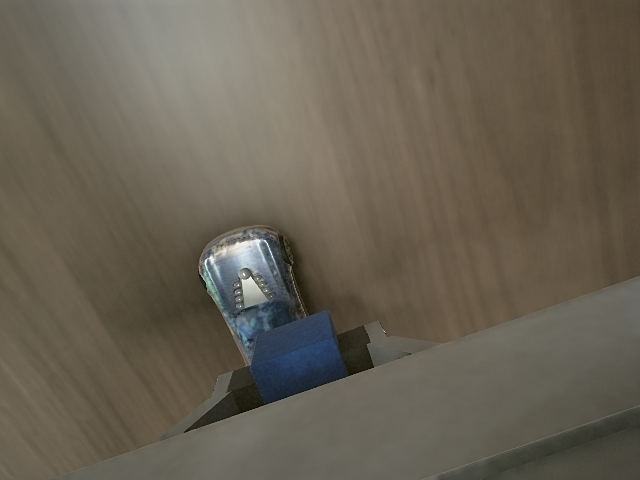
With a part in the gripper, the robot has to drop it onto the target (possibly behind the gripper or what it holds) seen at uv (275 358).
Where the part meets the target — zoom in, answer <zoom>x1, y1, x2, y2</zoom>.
<zoom>180, 230, 430, 480</zoom>
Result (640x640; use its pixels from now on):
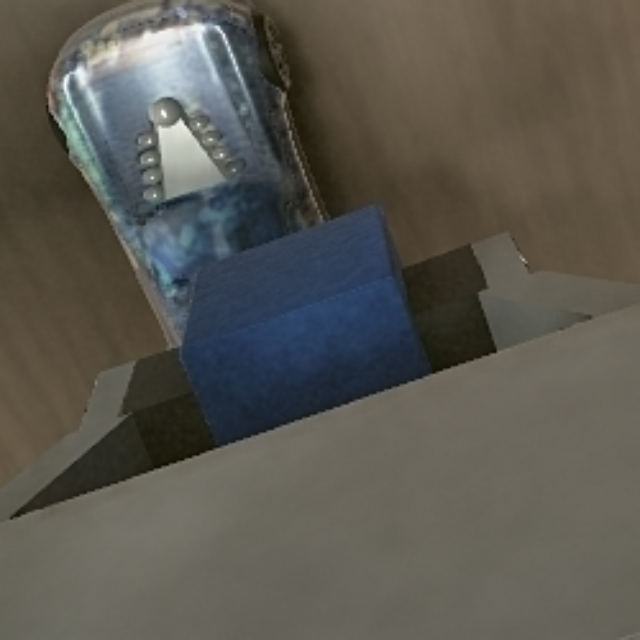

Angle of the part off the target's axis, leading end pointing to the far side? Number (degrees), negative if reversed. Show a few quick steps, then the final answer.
If it were straight, the part would be seen about 37° from end-on
It's seen about 24° from end-on
Its tail end leans 37 - 24 = 13° to the near side, so its leading end points to the far side
Answer: 13

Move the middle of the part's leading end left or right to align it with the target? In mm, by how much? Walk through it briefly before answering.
Leading end at [320, 320], target at [245, 327]
Gap along the axis ≈ 15.4 mm
Pushed straight on, it lands at [318, 252]
Its miss has a component of 71.6 px right
Scale that way ≈ 7.01 px/mm
Offset = 71.6 / 7.01 = 10.2 mm
Answer: 10.2 mm left

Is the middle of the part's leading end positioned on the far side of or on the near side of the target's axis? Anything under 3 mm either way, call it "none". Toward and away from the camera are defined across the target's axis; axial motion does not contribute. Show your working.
Leading end at [320, 320], target at [245, 327]
Gap along the axis ≈ 15.4 mm
Pushed straight on, it lands at [318, 252]
Its miss has a component of 75.3 px to the near side
Scale that way ≈ 5.82 px/mm
Offset = 75.3 / 5.82 = 12.9 mm
Answer: Near side

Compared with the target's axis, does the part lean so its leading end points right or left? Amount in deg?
0°

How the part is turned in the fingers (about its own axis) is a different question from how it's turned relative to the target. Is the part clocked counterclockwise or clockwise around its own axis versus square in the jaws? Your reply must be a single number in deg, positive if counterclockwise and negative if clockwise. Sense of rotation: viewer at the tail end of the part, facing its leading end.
1
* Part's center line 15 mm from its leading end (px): [323, 373]
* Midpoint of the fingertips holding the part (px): [326, 348]
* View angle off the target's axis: 37°
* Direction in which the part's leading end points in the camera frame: [-0.05, -0.18, 0.98]
